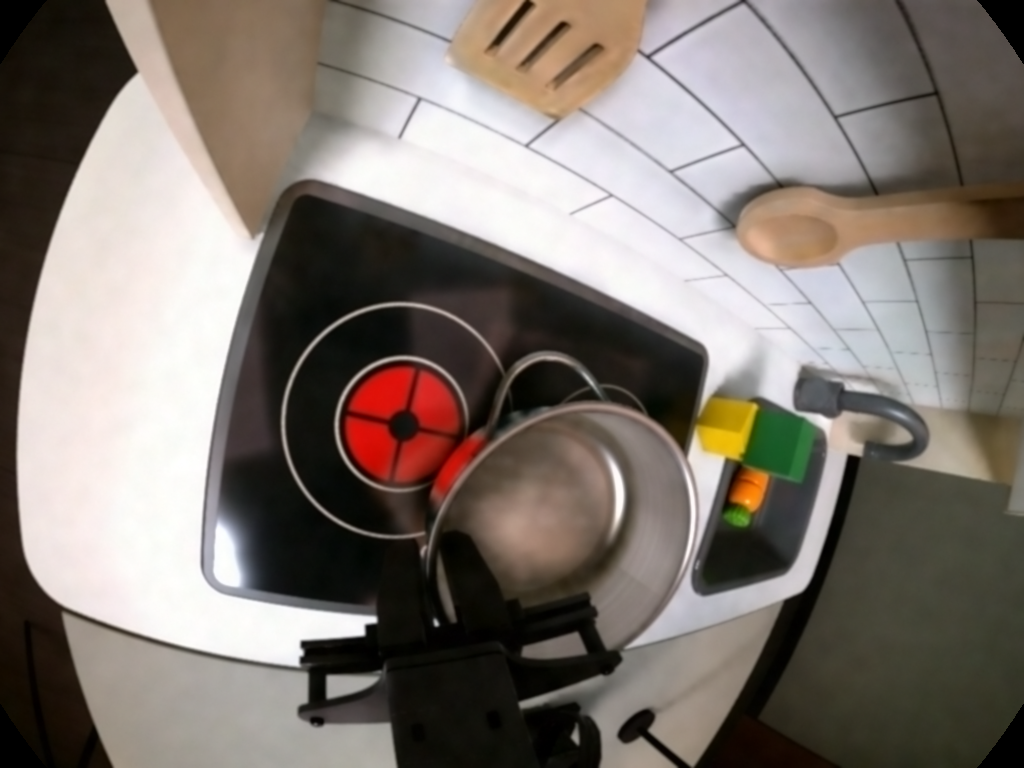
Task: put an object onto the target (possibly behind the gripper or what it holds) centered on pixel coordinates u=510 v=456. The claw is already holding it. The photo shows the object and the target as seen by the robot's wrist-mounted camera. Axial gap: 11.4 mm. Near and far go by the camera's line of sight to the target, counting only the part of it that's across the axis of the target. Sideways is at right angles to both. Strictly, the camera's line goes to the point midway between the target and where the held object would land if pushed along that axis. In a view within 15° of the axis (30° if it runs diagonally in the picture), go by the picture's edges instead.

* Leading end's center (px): (533, 515)
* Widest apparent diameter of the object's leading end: 193 px
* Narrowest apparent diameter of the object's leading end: 168 px
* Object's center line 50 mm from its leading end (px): (581, 555)
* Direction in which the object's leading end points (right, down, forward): [-0.33, -0.03, 0.95]
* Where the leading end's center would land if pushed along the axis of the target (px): (522, 508)

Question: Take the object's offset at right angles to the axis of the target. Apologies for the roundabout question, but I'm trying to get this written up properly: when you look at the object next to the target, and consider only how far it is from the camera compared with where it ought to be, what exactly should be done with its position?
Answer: Move it closer to the camera

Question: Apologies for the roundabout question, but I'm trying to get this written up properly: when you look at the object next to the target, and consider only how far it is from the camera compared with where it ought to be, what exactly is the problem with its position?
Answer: It's too far from the camera

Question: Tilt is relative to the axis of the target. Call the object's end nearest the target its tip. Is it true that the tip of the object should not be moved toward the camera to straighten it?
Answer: No

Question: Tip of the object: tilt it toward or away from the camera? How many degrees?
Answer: Toward, 8°
